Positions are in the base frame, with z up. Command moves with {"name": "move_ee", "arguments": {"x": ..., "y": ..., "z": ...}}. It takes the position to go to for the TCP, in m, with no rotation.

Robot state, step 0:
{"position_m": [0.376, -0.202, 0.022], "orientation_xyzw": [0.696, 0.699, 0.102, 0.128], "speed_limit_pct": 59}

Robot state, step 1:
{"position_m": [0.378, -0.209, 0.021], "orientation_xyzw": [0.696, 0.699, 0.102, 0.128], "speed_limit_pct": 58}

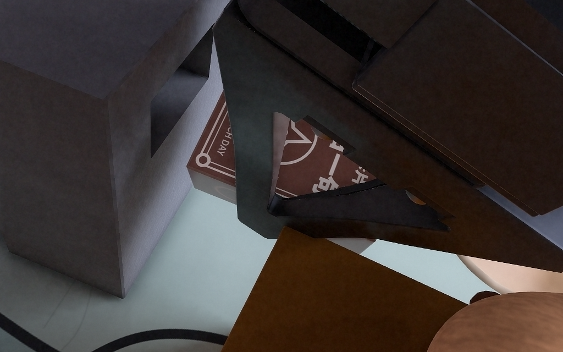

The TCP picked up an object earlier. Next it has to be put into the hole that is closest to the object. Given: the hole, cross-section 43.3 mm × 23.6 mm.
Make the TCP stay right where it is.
{"name": "move_ee", "arguments": {"x": 0.378, "y": -0.209, "z": 0.021}}

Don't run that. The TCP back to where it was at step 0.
{"name": "move_ee", "arguments": {"x": 0.376, "y": -0.202, "z": 0.022}}
